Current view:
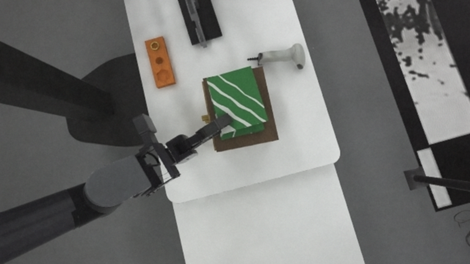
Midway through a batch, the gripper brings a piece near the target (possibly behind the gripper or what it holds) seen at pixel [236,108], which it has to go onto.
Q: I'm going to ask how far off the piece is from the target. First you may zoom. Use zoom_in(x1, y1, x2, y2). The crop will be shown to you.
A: zoom_in(140, 50, 270, 180)
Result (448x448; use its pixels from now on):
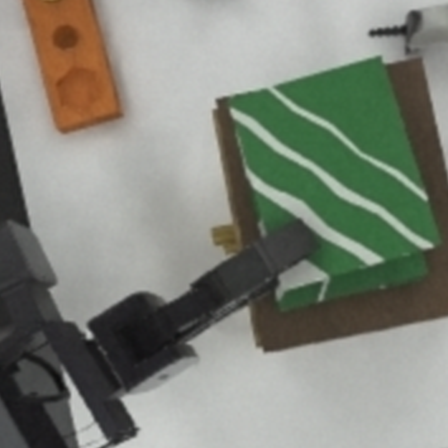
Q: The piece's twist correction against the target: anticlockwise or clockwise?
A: The twist correction is clockwise.
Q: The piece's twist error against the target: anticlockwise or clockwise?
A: The twist error is anticlockwise.
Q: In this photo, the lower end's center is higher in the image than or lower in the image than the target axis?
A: Higher
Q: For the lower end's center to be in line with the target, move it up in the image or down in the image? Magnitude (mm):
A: Down, 14.0 mm
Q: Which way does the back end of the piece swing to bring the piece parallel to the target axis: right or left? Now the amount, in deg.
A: Left, 1°
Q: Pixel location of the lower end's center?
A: (332, 172)
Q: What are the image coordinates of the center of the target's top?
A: (330, 201)
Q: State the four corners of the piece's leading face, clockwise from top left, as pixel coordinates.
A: (228, 102), (380, 58), (440, 244), (283, 291)
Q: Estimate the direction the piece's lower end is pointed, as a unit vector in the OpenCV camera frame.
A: [0.01, 0.12, 0.99]
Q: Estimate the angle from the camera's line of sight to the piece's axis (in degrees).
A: 16°
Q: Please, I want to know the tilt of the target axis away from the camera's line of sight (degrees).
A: 13°
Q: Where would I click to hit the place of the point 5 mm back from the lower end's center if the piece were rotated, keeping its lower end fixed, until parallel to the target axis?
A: (332, 170)
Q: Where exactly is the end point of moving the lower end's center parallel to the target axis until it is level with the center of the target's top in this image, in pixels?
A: (333, 183)
